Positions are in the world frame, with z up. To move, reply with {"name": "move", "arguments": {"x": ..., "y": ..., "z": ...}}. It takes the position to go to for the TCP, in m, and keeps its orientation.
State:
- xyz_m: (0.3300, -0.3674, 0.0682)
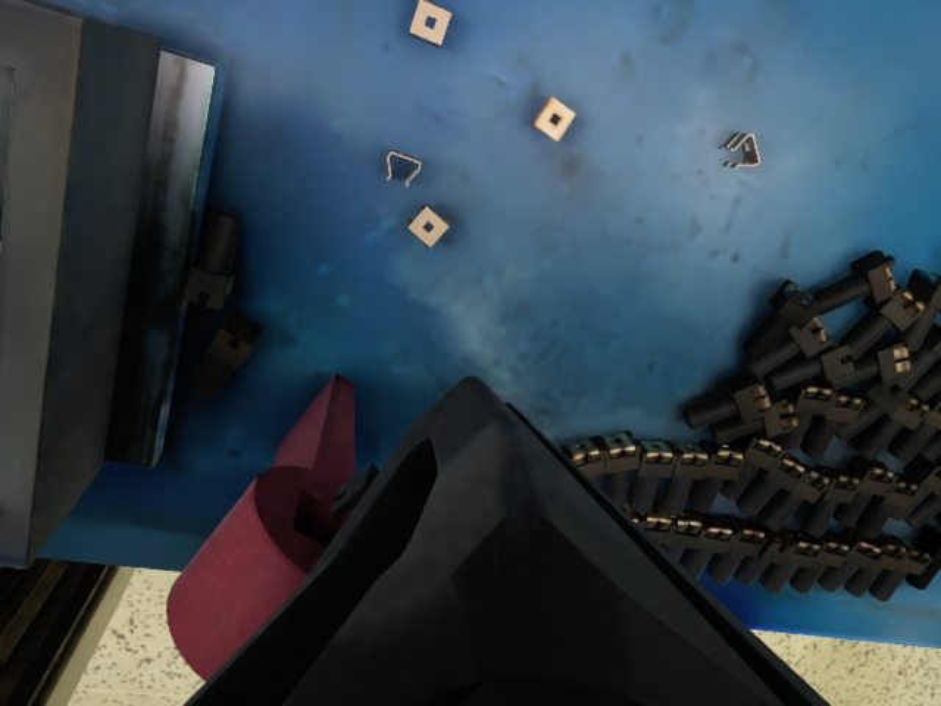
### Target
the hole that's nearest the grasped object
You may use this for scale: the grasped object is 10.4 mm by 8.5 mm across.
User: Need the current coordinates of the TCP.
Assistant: (0.3300, -0.3674, 0.0682)
